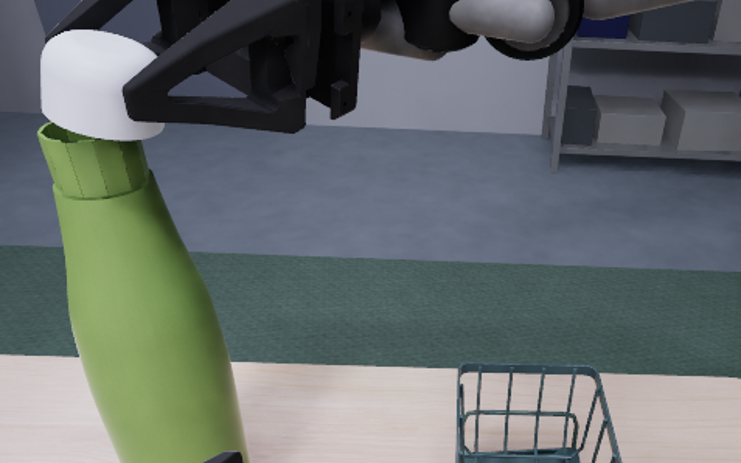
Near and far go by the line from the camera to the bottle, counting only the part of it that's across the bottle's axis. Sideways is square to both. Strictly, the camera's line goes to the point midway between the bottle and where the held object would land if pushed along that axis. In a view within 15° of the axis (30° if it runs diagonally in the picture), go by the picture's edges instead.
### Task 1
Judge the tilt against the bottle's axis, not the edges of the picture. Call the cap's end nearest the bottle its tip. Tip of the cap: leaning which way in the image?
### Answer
Left
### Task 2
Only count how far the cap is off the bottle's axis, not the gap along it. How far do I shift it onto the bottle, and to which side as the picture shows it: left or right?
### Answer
7 mm to the left
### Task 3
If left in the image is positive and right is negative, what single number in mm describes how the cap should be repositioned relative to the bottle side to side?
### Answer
+7 mm
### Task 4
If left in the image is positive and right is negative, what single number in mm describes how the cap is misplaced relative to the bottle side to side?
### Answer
-7 mm
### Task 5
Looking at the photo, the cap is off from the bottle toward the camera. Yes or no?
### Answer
Yes
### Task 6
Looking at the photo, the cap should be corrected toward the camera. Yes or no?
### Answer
No
